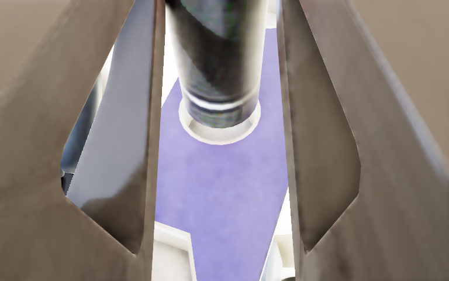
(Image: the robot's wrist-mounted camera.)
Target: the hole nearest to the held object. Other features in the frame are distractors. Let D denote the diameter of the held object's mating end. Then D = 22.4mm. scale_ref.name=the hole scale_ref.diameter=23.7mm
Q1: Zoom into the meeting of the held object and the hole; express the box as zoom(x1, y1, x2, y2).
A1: zoom(100, 0, 320, 220)
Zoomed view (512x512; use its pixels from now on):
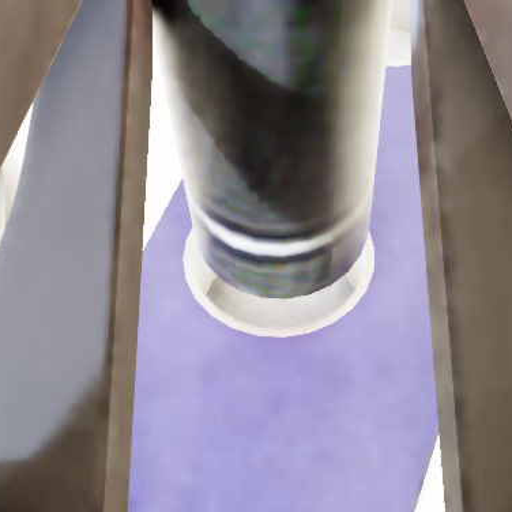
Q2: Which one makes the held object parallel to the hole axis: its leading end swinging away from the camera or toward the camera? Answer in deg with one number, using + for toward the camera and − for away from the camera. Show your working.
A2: Leading end at [281, 227]
30 mm back along its center line: [273, 73]
If it were straight, that would be at [276, 51]
The difference has a component of 21.2 px toward the camera
At about 6.92 px/mm, that's 21.2 / 6.92 = 3.1 mm
Its rear end leans asin(3.1 / 30) = 6° that way, so its leading end points away from the camera
So: +6
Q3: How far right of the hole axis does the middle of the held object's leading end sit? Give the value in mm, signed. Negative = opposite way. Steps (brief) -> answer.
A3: Leading end at [281, 227], hole at [278, 254]
Gap along the axis ≈ 8.1 mm
Pushed straight in, it lands at [282, 264]
Its miss has a component of 3.4 px right
Scale that way ≈ 7.3 px/mm
Offset = 3.4 / 7.3 = 0.5 mm
So: +0.5
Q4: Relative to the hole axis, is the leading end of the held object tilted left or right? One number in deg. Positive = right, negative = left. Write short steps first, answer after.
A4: Leading end at [281, 227]
30 mm back along its center line: [273, 73]
If it were straight, that would be at [276, 51]
The difference has a component of 3.6 px left
At about 9.74 px/mm, that's 3.6 / 9.74 = 0.4 mm
Its rear end leans asin(0.4 / 30) = 1° that way, so its leading end points right
So: +1
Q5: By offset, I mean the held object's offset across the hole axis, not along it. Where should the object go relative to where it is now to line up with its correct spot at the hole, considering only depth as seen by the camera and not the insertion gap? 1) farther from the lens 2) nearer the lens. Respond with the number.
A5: 1
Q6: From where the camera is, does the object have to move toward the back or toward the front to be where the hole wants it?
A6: back
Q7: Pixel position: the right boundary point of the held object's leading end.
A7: [366, 224]
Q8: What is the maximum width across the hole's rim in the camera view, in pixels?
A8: 174 px
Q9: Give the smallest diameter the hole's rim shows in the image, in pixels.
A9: 141 px
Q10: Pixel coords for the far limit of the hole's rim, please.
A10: [276, 187]
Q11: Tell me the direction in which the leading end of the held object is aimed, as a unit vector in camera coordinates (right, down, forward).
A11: [0.02, 0.43, 0.90]
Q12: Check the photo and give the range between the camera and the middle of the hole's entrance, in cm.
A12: 13.5 cm
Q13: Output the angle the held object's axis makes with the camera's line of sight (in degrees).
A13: 31°
